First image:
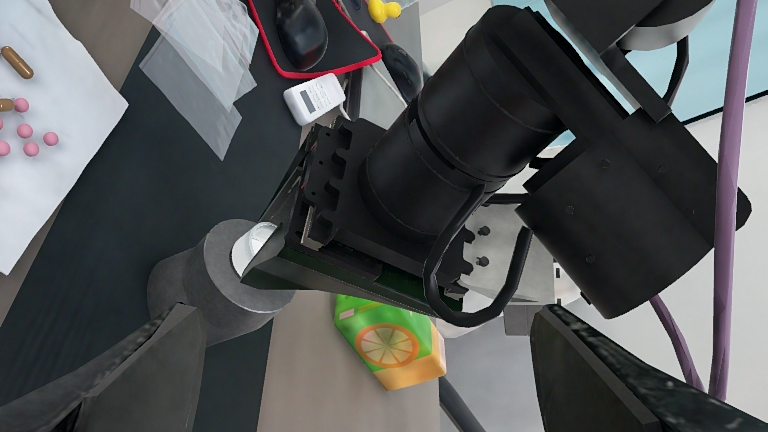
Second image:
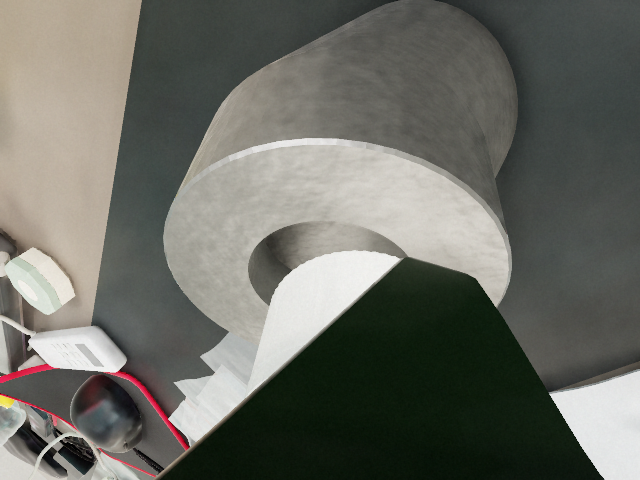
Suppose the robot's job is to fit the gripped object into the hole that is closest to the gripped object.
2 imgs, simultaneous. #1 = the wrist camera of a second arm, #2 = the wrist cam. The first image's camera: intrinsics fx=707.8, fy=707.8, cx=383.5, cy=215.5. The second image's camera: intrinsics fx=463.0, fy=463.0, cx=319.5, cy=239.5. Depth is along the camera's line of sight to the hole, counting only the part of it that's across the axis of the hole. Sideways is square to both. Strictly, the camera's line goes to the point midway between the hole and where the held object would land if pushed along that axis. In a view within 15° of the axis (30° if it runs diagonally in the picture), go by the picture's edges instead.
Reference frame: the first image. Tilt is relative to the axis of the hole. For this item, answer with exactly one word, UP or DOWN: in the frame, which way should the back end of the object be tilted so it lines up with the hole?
UP

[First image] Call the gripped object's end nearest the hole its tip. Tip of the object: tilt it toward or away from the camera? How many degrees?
Toward, 4°

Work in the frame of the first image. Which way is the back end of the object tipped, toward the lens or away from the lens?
Toward the lens

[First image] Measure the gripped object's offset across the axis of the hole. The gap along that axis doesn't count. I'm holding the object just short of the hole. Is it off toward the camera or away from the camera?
It's off toward the camera.

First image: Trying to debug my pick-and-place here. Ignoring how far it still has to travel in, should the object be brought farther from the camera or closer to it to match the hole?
Farther
